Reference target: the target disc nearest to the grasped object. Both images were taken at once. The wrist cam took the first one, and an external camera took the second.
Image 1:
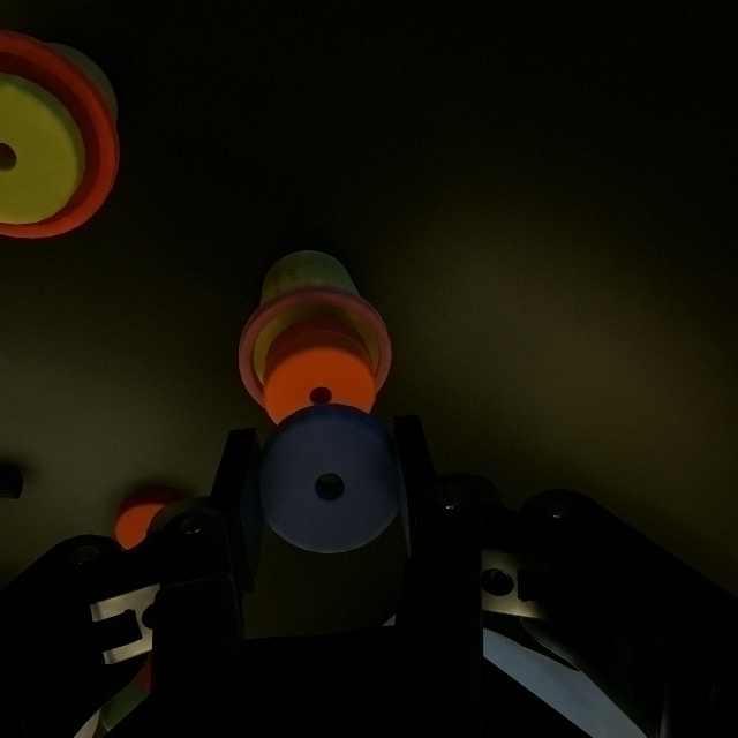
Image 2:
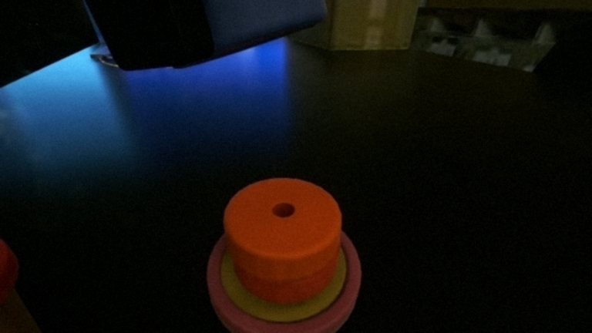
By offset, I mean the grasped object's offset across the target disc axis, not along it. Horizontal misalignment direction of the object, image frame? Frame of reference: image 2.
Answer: left

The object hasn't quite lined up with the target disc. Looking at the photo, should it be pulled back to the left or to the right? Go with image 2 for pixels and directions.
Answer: It should be pulled back to the right.

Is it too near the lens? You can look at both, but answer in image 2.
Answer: No

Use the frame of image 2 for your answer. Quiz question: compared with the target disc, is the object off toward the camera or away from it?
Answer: Away from it

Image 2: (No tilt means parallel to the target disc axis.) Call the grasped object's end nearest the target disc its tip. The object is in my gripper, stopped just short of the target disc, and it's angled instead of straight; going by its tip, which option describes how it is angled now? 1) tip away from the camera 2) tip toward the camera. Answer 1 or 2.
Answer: 2

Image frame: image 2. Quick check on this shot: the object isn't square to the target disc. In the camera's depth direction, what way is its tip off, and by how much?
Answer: Toward the camera, 8°

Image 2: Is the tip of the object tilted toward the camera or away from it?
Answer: toward

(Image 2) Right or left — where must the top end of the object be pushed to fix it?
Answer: It must be pushed to the right.

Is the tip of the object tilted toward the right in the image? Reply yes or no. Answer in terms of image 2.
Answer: yes

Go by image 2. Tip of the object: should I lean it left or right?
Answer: Left.
